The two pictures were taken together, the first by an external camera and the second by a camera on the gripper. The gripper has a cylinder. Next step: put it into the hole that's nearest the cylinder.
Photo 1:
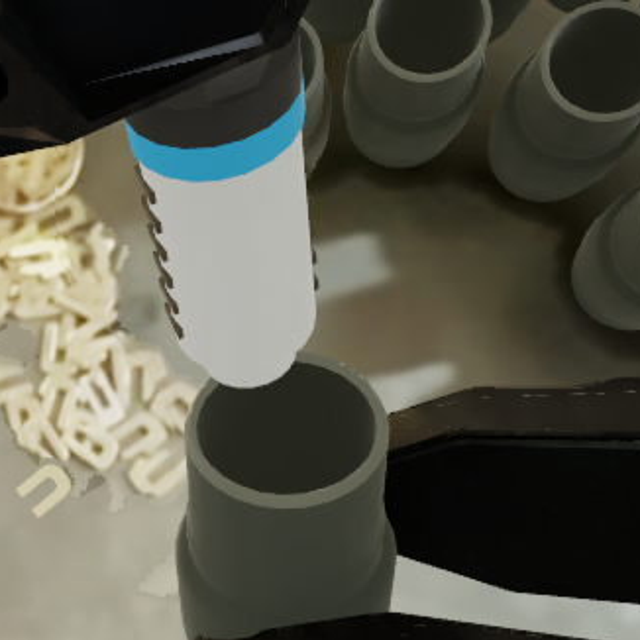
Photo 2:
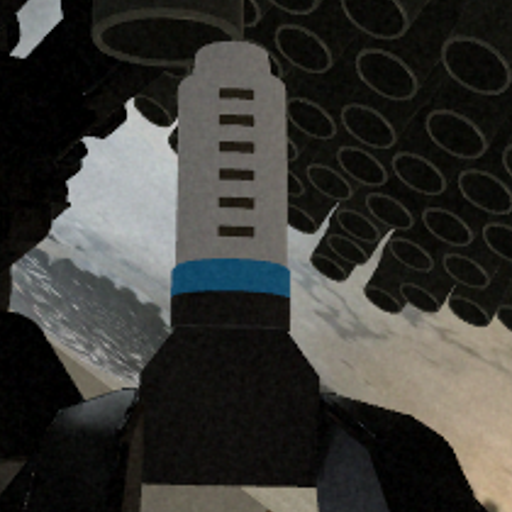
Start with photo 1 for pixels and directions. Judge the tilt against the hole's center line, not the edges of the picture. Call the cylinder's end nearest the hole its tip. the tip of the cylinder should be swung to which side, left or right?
left

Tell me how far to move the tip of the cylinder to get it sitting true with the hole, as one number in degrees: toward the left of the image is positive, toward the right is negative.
3.7°

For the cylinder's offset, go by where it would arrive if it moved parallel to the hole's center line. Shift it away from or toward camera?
Toward

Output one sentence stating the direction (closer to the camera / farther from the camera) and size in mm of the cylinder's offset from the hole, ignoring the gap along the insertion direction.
The cylinder is 8.4 mm farther from the camera.

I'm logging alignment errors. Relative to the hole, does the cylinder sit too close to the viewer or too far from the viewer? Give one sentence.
It sits too far from the viewer.

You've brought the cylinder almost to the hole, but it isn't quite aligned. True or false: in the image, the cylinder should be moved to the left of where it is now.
False

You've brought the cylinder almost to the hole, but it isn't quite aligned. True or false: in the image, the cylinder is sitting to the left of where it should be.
True

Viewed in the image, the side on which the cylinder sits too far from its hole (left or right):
Left
